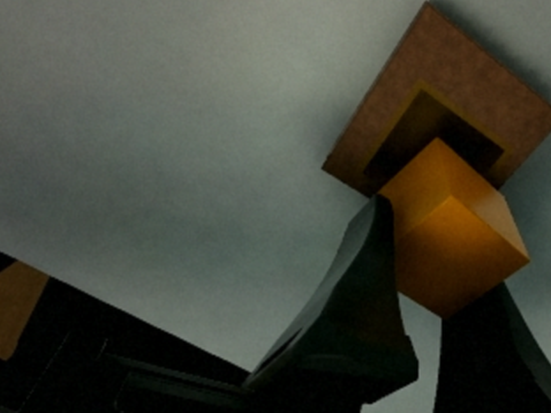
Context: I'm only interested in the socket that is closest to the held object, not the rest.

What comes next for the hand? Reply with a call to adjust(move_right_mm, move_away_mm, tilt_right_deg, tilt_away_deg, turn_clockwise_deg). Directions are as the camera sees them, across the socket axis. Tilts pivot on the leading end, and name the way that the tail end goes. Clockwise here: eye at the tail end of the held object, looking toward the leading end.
adjust(0.3, -14.6, -3, -8, -9)
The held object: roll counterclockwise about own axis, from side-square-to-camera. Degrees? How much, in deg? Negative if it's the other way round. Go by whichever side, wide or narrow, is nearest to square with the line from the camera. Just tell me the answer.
35
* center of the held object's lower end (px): [435, 199]
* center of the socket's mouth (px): [432, 162]
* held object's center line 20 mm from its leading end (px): [441, 229]
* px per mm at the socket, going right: 2.5
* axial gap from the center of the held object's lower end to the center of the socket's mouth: 4.2 mm
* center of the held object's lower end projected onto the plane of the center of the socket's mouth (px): [434, 195]
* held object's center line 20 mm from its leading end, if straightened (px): [437, 223]
